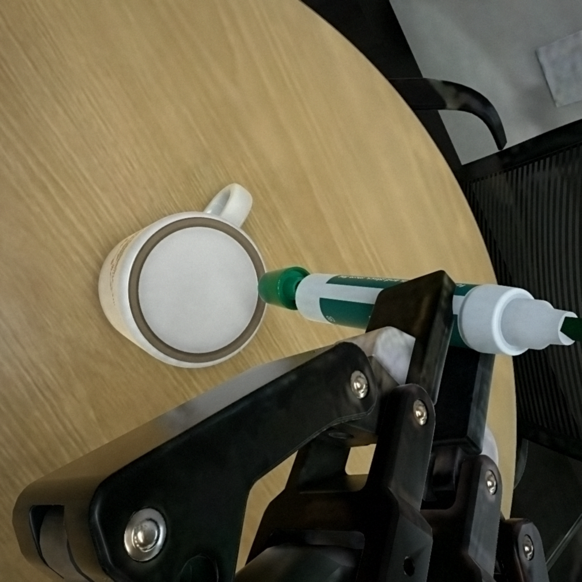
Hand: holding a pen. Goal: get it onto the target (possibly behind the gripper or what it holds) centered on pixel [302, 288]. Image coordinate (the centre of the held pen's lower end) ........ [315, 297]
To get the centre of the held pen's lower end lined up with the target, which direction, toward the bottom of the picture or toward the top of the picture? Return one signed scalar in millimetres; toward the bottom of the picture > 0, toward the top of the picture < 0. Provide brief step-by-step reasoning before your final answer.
Leading end at [315, 297], target at [302, 288]
Gap along the axis ≈ 21.2 mm
Pushed straight on, it lands at [288, 295]
Its miss has a component of 7.3 px toward the bottom of the picture
Scale that way ≈ 2.38 px/mm
Offset = 7.3 / 2.38 = 3.1 mm
=> -3.1
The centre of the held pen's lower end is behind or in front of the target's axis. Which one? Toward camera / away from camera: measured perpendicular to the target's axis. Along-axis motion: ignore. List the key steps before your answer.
Leading end at [315, 297], target at [302, 288]
Gap along the axis ≈ 21.2 mm
Pushed straight on, it lands at [288, 295]
Its miss has a component of 13.6 px toward the viewer
Scale that way ≈ 2.07 px/mm
Offset = 13.6 / 2.07 = 6.6 mm
=> in front
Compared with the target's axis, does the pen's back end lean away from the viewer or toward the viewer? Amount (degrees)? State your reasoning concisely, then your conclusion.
If it were straight, the pen would be seen about 32° from end-on
It's seen about 31° from end-on
Its back end leans 32 - 31 = 1° toward the viewer, so its leading end points away from the viewer
=> toward, 1 degree
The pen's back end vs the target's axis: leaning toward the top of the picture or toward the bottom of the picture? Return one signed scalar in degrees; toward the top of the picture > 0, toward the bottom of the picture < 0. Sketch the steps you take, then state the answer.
Leading end at [315, 297]
50 mm back along its center line: [399, 307]
If it were straight, that would be at [401, 302]
The difference has a component of 5.1 px toward the bottom of the picture
At about 3.29 px/mm, that's 5.1 / 3.29 = 1.6 mm
Its back end leans asin(1.6 / 50) = 2° that way, so its leading end points toward the top of the picture
=> -2
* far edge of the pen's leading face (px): [335, 298]
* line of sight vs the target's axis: 30 degrees
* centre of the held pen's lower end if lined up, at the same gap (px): [330, 289]
